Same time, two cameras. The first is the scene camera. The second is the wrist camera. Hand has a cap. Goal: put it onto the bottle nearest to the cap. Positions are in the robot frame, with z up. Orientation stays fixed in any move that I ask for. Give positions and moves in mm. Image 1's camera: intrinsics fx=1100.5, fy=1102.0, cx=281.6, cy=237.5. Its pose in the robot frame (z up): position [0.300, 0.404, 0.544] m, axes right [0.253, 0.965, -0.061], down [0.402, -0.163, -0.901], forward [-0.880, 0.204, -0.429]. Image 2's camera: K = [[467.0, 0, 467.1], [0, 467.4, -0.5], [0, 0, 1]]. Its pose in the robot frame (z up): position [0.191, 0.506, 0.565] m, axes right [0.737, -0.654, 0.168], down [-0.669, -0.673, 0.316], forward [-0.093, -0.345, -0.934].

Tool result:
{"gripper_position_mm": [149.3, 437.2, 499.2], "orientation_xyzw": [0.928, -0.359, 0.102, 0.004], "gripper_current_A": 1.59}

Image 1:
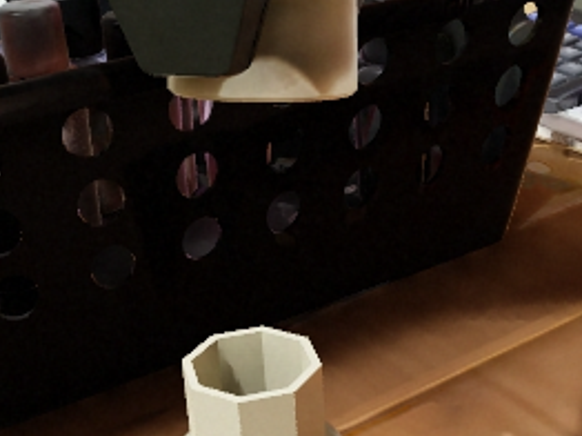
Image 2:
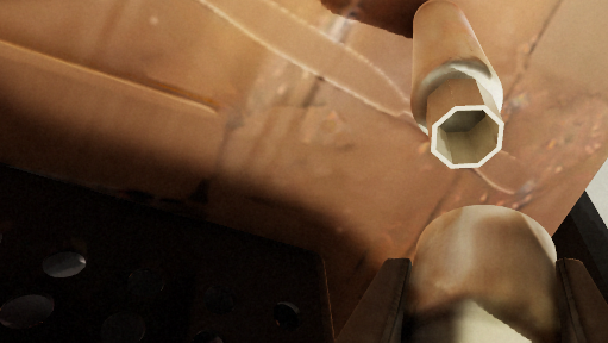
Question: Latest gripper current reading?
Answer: 1.59 A
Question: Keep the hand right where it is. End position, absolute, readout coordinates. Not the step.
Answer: [149.3, 437.2, 499.2]
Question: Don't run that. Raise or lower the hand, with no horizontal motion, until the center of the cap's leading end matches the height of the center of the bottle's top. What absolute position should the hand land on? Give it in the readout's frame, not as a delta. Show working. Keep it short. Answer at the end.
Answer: Now at [149.3, 437.2, 499.2]
Move by [0.0, 0.0, -43.5]
x: 149.3 + 0.0 = 149.3
y: 437.2 + 0.0 = 437.2
z: 499.2 - 43.5 = 455.7
Answer: [149.3, 437.2, 455.7]
